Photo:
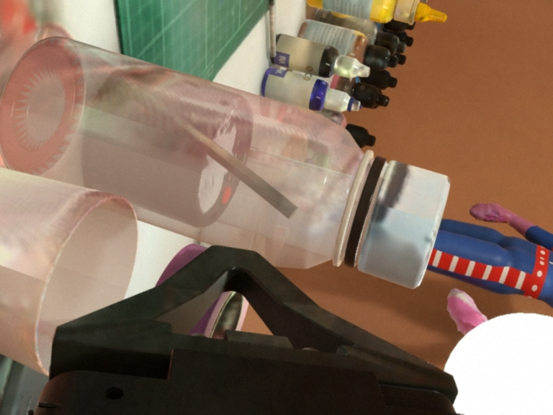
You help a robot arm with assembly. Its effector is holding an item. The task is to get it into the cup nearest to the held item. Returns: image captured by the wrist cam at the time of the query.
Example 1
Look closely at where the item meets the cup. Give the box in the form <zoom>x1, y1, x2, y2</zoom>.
<zoom>0, 85, 330, 415</zoom>
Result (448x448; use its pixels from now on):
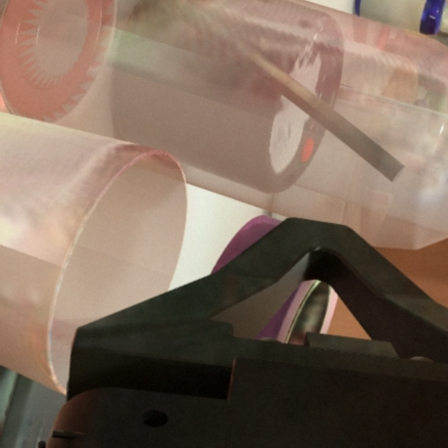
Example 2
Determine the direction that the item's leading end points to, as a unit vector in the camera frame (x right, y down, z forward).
[-0.93, -0.31, 0.21]
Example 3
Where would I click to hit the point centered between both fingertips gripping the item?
(301, 323)
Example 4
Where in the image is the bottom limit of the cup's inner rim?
(77, 395)
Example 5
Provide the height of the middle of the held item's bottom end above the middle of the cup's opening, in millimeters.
24 mm
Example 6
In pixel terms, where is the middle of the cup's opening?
(126, 273)
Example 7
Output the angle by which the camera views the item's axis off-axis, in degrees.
72 degrees
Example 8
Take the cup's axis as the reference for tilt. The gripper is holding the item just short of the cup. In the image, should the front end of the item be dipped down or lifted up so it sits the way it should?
down
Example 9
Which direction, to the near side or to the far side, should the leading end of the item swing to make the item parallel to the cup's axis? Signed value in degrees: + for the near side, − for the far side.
1
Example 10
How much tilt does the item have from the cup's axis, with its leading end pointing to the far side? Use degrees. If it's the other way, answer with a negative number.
1
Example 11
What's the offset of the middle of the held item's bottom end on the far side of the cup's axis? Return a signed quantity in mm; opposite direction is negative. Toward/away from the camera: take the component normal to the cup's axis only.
2
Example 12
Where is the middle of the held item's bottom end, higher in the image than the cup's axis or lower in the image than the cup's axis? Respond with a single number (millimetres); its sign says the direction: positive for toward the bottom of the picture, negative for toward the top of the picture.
0
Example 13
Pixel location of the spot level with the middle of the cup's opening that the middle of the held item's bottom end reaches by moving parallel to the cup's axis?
(130, 274)
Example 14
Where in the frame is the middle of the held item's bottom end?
(230, 309)
